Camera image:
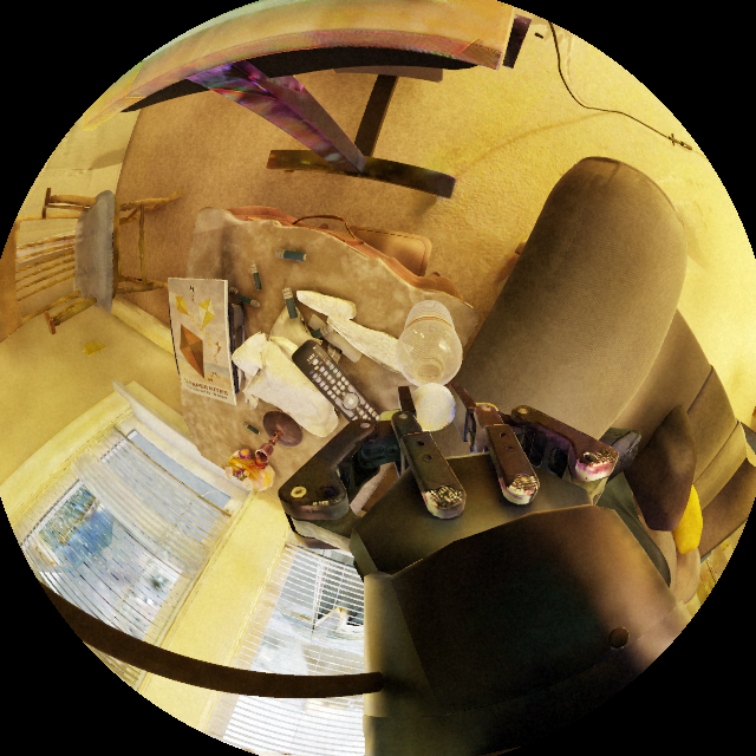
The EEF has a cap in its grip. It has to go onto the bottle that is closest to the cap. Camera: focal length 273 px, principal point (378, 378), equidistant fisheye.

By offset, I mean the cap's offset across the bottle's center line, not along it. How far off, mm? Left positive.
-2 mm
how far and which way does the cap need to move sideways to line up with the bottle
2 mm left
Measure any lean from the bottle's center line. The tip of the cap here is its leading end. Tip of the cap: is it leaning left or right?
Left.
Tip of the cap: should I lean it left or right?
Right.
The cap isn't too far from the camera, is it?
No, it isn't.
